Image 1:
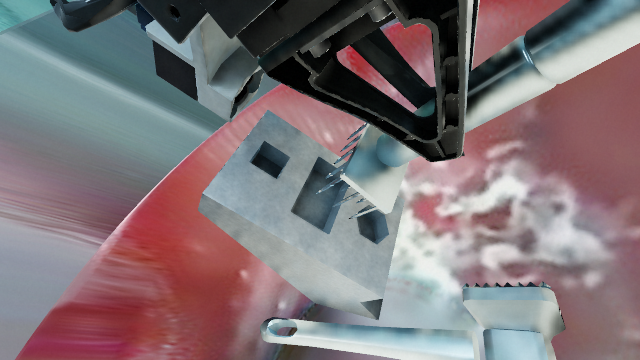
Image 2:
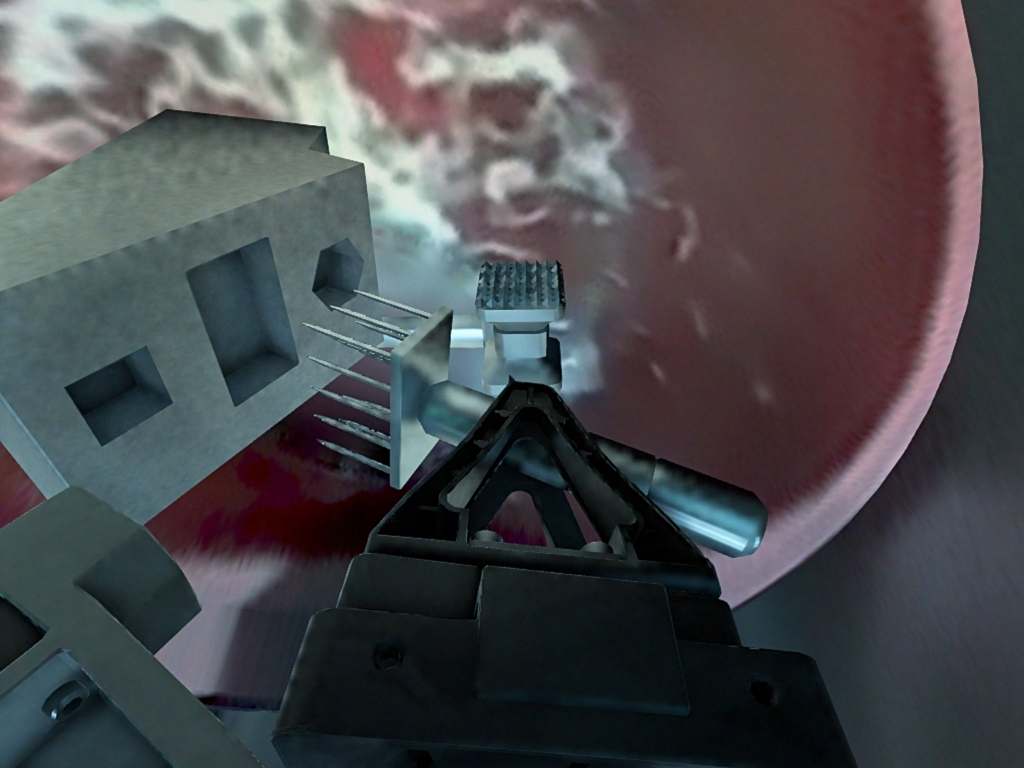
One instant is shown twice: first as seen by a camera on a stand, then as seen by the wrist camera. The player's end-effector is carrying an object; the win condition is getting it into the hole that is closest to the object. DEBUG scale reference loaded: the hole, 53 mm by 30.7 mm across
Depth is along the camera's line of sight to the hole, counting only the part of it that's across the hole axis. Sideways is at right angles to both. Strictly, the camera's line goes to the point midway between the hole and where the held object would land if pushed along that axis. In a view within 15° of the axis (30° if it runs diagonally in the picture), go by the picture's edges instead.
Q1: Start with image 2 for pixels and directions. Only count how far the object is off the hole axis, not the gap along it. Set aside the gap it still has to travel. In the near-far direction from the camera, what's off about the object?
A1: It's too far from the camera.

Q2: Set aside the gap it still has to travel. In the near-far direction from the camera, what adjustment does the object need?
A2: Move it nearer the camera.

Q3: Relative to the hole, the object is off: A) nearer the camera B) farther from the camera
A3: B

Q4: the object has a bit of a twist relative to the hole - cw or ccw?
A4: cw

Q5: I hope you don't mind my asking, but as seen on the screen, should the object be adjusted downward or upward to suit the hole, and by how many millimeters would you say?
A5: Upward, 3 mm

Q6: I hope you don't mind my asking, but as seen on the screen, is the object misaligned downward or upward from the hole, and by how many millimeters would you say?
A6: Downward, 3 mm

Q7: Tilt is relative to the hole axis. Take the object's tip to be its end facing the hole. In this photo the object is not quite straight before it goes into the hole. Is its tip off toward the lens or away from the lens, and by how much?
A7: Toward the lens, 6°
